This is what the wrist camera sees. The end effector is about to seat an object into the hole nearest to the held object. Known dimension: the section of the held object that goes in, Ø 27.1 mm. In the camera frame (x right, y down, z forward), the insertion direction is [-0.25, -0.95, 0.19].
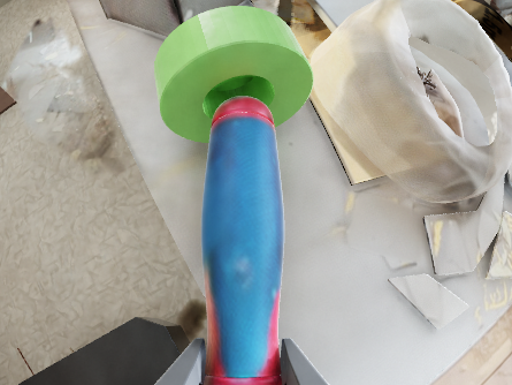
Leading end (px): (242,110)
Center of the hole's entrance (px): (239,100)
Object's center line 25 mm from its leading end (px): (242,158)
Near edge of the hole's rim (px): (231,77)
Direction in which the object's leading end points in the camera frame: [-0.01, -0.96, 0.27]
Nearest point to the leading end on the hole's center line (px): (242,111)
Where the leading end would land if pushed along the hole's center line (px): (239,100)
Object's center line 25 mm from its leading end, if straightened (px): (258,159)
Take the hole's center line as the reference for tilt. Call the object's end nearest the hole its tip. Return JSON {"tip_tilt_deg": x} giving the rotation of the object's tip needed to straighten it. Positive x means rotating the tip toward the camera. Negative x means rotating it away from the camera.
{"tip_tilt_deg": 7}
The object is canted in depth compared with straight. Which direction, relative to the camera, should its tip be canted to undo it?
Toward the camera
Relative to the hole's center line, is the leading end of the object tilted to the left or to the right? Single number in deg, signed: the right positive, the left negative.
13
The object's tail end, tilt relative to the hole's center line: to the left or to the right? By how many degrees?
13° left
